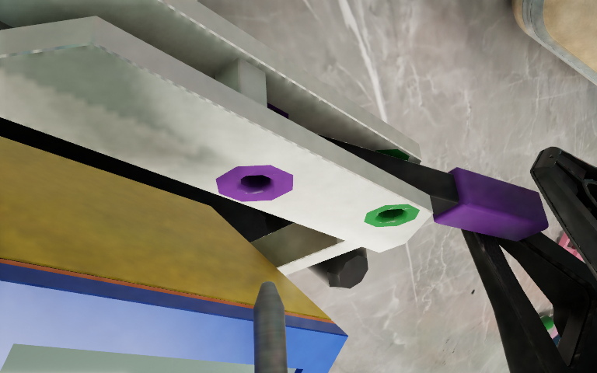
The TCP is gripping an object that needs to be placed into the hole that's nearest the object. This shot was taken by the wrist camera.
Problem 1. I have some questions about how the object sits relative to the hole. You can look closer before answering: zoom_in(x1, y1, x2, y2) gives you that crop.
zoom_in(90, 63, 400, 373)
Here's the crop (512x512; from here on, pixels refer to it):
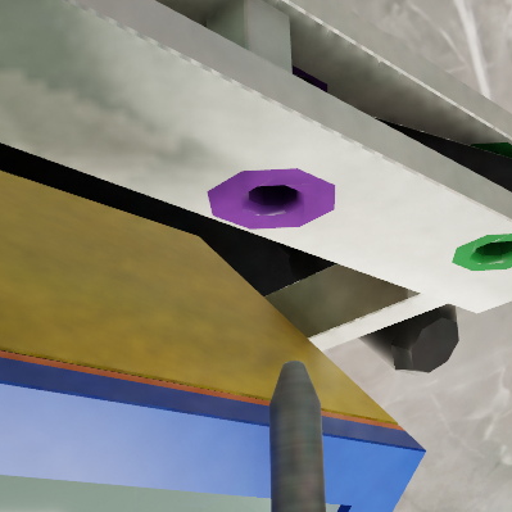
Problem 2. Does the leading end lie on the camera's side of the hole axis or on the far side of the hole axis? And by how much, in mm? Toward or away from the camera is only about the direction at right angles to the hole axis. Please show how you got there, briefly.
Leading end at (293, 362), hole at (272, 200)
Gap along the axis ≈ 24.7 mm
Pushed straight in, it lands at (284, 178)
Its miss has a component of 21.3 px towards the camera
Scale that way ≈ 3.6 px/mm
Offset = 21.3 / 3.6 = 5.9 mm
Answer: 5.9 mm to the camera's side
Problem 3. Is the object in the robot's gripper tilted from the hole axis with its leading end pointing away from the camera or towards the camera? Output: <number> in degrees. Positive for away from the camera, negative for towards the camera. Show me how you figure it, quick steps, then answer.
Leading end at (293, 362)
10 mm back along its center line: (296, 450)
If it were straight, that would be at (297, 448)
The difference has a component of 1.3 px away from the camera
At about 1.95 px/mm, that's 1.3 / 1.95 = 0.7 mm
Its back end leans asin(0.7 / 10) = 4° that way, so its leading end points towards the camera
Answer: -4
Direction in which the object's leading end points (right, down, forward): [-0.06, -0.91, 0.40]
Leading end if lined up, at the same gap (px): (279, 378)
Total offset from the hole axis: 6.2 mm
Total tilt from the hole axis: 4°
